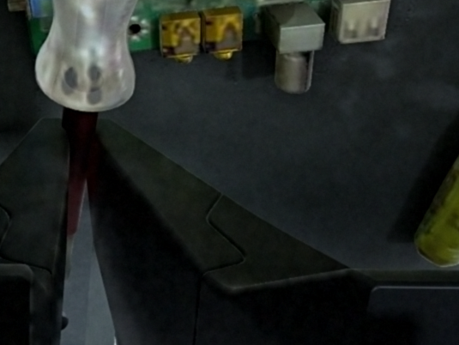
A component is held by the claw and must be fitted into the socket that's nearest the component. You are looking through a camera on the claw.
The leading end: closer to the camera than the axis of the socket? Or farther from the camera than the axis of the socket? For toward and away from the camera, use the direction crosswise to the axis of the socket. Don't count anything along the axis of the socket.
closer
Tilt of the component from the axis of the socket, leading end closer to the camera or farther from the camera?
farther
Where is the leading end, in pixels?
[60, 281]
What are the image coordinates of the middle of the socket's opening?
[55, 320]
